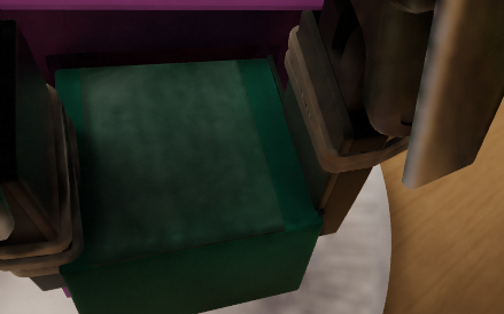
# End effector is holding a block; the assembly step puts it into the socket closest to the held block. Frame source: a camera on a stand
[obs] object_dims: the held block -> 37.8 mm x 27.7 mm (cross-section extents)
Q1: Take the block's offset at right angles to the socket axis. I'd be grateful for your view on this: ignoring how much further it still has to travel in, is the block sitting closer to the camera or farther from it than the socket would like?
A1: closer
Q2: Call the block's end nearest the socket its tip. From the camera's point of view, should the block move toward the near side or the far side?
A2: Toward the far side.
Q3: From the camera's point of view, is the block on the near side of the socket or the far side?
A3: The near side.
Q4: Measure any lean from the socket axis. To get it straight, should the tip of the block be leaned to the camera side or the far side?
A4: Lean it 4° to the camera side.
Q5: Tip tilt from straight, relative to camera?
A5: 4° away from the camera.
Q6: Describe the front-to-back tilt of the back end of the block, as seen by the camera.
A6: Leaning toward the camera
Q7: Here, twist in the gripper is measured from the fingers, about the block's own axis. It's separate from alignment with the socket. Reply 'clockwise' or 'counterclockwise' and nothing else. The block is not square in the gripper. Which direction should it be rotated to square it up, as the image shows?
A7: counterclockwise
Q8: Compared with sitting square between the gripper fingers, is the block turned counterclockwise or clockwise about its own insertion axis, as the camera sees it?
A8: Clockwise
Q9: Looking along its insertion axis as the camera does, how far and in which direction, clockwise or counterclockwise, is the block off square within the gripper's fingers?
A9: It's 2° clockwise off square in the fingers.
